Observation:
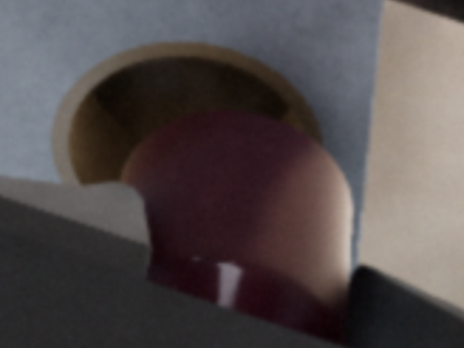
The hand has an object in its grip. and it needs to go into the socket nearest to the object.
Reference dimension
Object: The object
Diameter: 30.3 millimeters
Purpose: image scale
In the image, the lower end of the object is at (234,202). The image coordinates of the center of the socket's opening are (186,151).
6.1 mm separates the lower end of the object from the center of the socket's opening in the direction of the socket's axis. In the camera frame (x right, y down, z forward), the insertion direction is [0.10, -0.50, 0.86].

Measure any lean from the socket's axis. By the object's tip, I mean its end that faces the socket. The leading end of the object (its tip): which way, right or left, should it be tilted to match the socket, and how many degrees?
Left, 4°
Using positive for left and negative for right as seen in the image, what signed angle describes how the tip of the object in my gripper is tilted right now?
-4°
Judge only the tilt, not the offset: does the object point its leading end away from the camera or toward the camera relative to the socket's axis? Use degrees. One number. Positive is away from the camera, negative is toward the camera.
2
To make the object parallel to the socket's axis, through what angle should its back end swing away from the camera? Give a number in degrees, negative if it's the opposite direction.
2
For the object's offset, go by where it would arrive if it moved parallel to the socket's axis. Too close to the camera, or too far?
Too far.
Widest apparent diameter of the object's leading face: 234 px
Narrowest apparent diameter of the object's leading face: 178 px
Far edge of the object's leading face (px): (228,288)
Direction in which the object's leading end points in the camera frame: [0.16, -0.47, 0.87]
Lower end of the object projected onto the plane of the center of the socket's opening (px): (235,171)
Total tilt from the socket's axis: 4°
